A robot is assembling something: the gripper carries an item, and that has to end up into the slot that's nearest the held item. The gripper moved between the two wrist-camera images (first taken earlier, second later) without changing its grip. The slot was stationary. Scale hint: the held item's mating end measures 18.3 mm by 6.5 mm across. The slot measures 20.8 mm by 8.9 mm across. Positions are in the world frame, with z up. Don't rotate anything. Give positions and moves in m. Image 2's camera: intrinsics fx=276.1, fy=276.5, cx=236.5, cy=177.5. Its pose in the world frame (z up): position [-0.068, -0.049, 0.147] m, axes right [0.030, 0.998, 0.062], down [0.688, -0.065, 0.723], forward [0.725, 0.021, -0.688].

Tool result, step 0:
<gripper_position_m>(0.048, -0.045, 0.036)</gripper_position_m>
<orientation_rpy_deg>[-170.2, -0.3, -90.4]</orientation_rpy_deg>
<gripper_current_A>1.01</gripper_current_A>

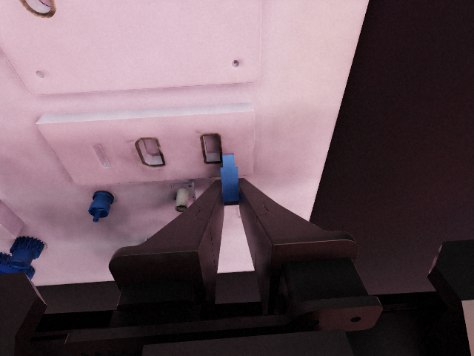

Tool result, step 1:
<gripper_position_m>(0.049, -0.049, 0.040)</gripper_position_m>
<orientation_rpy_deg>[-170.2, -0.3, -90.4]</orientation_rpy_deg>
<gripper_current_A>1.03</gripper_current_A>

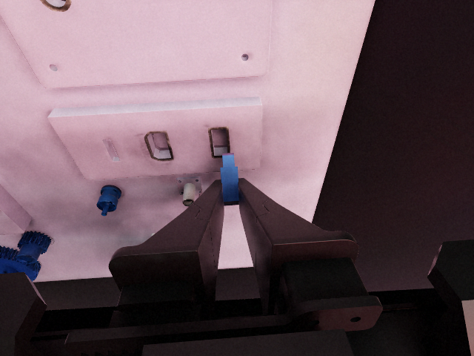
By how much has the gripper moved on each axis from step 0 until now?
(0.001, -0.004, 0.004)
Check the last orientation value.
[-170.2, -0.3, -90.4]
